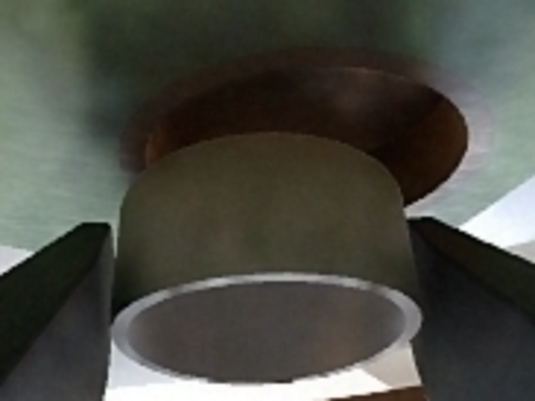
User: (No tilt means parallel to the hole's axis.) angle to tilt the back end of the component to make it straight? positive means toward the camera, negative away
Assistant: -3°
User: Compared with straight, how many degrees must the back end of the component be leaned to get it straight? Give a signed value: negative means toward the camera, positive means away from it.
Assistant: +3°
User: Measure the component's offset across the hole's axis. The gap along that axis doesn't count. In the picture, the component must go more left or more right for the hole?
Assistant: More right
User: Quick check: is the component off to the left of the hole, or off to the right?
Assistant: It's off to the left.
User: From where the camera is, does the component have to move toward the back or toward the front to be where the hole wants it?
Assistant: front
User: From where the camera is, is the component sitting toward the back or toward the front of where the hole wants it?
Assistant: back
